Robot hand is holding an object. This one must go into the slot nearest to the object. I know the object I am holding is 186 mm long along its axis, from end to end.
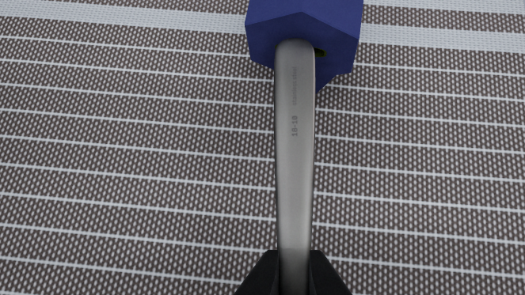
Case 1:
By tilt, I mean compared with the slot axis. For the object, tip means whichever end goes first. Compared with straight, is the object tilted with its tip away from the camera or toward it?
It's tilted with its tip away from the camera.
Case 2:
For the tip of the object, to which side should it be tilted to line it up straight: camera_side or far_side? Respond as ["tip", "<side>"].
["tip", "camera_side"]
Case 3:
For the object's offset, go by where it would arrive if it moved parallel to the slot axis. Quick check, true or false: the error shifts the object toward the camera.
True
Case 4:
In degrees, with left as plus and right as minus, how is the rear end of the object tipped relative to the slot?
-7.9°
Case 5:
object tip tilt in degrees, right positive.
-7.9
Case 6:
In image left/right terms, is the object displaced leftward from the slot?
Yes
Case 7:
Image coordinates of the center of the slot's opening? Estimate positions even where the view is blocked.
(300, 50)
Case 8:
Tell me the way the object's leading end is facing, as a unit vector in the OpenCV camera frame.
[0.01, -0.90, 0.43]
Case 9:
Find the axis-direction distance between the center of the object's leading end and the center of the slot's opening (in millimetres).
0.2 mm
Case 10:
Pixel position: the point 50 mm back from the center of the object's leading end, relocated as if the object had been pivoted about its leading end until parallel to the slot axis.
(269, 181)
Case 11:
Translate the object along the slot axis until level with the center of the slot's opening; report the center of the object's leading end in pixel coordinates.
(294, 38)
